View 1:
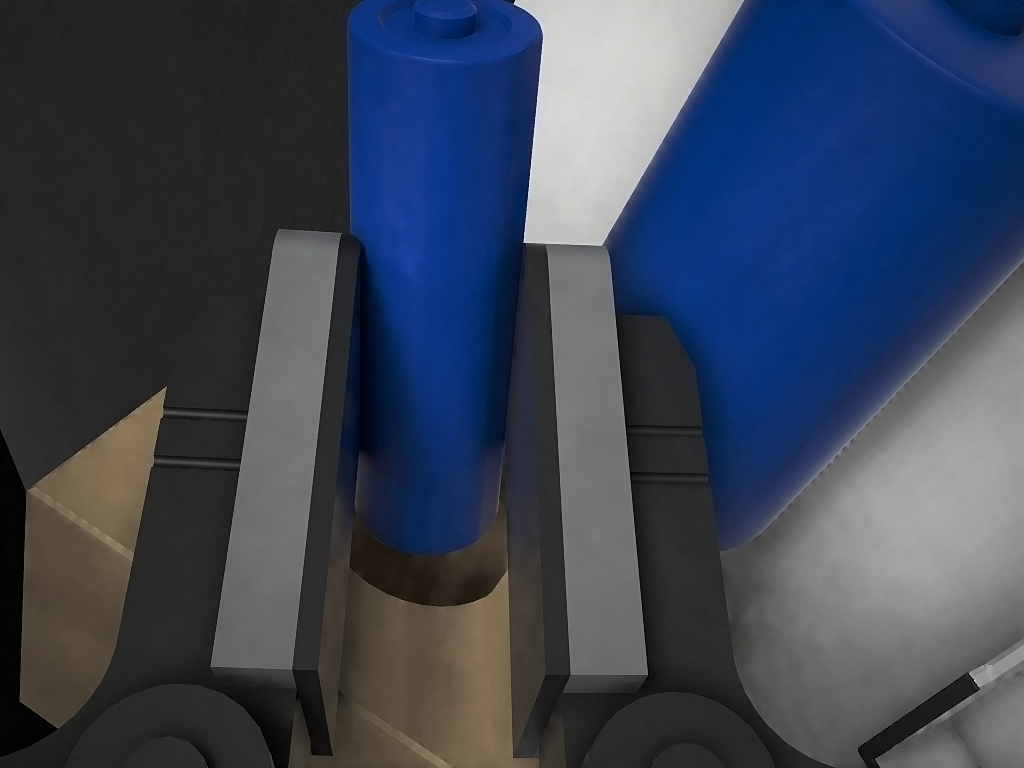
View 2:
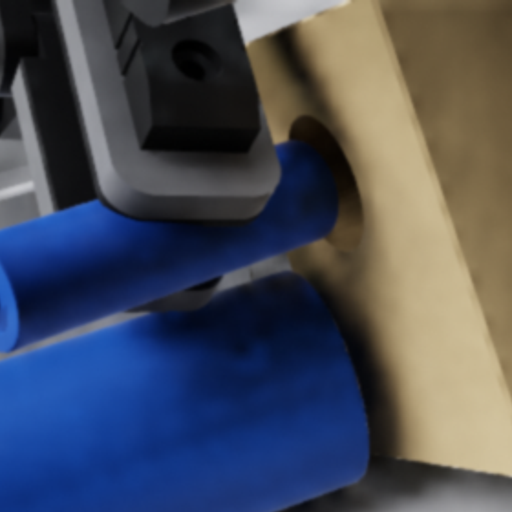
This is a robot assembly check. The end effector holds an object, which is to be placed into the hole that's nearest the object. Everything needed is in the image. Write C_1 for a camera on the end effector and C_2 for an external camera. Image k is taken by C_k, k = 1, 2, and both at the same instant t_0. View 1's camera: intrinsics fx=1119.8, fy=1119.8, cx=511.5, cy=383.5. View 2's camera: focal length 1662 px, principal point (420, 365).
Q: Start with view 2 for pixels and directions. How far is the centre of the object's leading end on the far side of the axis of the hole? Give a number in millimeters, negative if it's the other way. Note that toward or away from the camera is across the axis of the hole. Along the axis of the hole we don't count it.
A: -0.3

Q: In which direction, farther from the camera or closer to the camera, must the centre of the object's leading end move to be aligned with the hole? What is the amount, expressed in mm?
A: Farther, 0.3 mm

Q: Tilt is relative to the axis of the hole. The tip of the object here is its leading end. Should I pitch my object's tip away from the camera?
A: No.

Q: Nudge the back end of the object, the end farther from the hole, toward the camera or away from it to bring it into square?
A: Away from it

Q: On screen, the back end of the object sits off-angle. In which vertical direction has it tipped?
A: Up

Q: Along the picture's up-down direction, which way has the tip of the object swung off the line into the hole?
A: Downward

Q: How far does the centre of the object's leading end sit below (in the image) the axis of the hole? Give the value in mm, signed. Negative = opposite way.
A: -0.2
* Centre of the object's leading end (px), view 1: (426, 507)
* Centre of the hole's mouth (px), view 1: (423, 525)
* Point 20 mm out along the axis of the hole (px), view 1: (478, 387)
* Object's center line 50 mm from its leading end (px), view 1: (445, 16)
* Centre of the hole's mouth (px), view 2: (324, 184)
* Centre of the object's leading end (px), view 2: (307, 189)
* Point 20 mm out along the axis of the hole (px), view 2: (194, 233)
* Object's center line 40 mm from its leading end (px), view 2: (55, 273)
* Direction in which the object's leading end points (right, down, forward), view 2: [0.72, -0.32, 0.62]
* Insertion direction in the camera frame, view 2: [0.83, -0.37, 0.41]
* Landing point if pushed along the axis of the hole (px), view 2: (325, 182)
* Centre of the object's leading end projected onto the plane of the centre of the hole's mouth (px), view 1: (419, 524)
